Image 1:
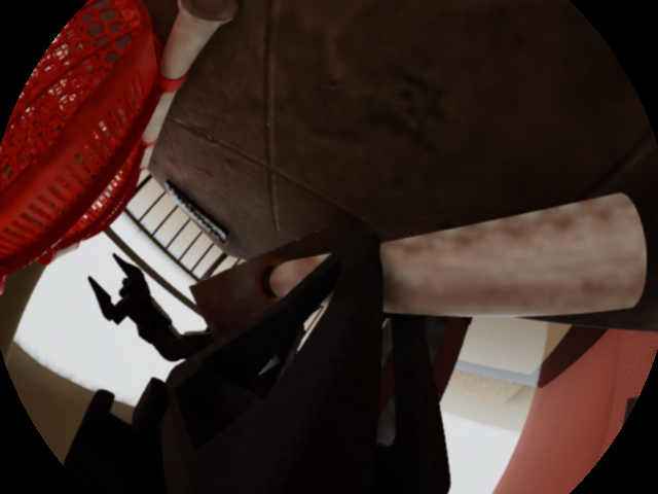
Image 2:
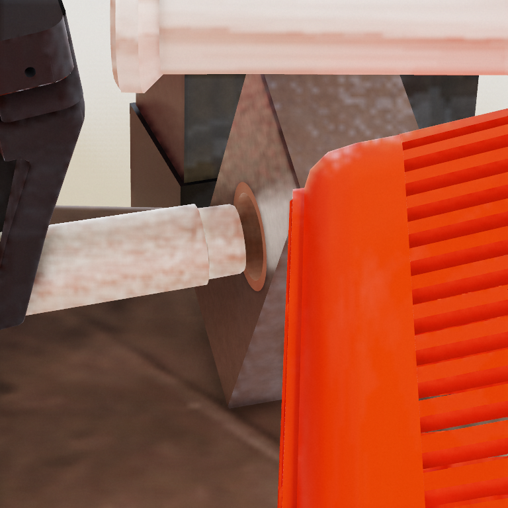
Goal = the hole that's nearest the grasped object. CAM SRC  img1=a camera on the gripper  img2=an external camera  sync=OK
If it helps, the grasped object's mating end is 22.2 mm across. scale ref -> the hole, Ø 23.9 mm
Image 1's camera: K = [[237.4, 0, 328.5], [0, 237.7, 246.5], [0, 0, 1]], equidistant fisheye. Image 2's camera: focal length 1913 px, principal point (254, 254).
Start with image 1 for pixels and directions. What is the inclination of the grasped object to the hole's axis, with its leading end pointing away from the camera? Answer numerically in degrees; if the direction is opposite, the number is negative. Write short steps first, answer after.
Leading end at (283, 281)
50 mm back along its center line: (339, 279)
If it were straight, that would be at (330, 280)
The difference has a component of 9.7 px away from the camera
At about 2.08 px/mm, that's 9.7 / 2.08 = 4.7 mm
Its tail end leans asin(4.7 / 50) = 5° that way, so its leading end points towards the camera
So: -5

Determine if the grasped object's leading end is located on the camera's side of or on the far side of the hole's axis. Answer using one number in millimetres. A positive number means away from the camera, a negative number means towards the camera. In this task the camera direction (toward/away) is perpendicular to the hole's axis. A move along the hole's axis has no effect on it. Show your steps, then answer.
Image 1: leading end at (283, 281), hole at (279, 281)
Image 2: leading end at (238, 238), hole at (249, 236)
Let g be the gap along the axis, d the offset away from image 1's camera, and s the offset downward in image 1
s ≈ 0.2 mm
In image 1 it looks 2.6 mm out along the axis: 0.35 g + 0.94 d = 2.6
In image 2 it looks 3.0 mm out along the axis: 0.96 g + 0.27 d + 0.02 s = 3.0
Solving: g = 2.6 mm, d = 1.8 mm
So: 1.8
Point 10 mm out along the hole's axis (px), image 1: (285, 281)
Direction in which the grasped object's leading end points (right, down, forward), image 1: [-0.61, 0.13, 0.78]
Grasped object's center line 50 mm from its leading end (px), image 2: (55, 267)
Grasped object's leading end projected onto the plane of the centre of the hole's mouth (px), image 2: (247, 236)
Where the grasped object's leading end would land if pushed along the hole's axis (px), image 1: (282, 281)
